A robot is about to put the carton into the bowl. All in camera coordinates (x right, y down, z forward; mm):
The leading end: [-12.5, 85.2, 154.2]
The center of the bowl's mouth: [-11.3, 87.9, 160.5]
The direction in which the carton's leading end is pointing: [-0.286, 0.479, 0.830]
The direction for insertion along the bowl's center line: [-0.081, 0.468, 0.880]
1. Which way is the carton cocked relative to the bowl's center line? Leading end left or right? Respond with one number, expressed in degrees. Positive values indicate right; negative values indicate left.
-12
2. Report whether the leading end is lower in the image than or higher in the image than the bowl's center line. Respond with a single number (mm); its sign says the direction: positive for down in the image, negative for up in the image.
+0.6
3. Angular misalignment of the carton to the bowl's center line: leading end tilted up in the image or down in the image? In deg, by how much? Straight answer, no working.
2° down
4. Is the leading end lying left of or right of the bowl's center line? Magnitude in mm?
1.7 mm left
